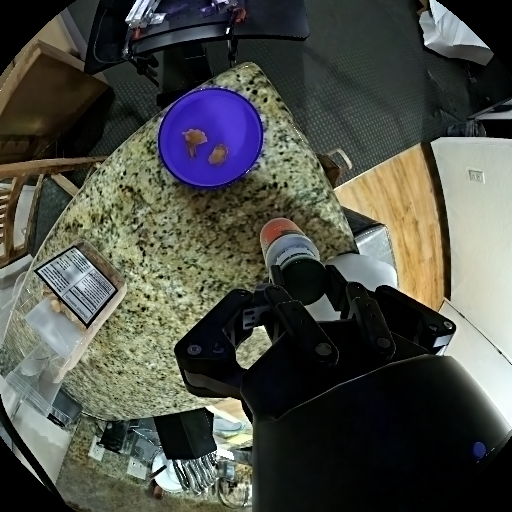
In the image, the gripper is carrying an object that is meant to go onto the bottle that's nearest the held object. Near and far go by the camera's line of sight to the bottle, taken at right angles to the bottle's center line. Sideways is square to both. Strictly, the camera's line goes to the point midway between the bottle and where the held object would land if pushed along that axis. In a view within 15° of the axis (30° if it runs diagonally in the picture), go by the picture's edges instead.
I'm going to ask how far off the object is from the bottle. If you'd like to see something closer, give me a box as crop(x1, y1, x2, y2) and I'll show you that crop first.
crop(250, 210, 350, 310)
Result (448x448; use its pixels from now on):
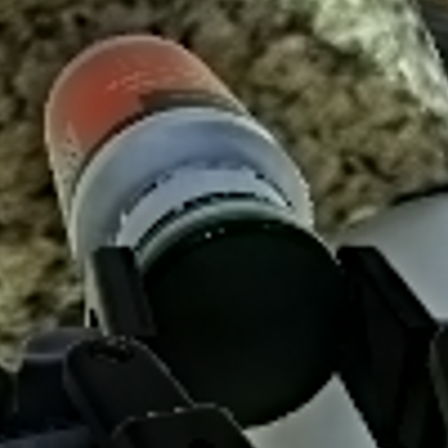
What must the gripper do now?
Tilt the object's rear end 6.0 degrees further from the camera, pivoting on its leading end. Then guide it straight on.
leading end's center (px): (228, 300)
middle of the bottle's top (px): (221, 286)
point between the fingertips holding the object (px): (229, 292)
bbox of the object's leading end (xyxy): [119, 195, 333, 397]
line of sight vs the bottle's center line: 31.0 degrees
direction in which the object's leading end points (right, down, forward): [0.01, -0.30, 0.95]
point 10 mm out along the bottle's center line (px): (235, 312)
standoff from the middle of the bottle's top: 6.0 mm
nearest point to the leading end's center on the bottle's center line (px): (229, 301)
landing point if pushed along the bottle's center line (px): (220, 285)
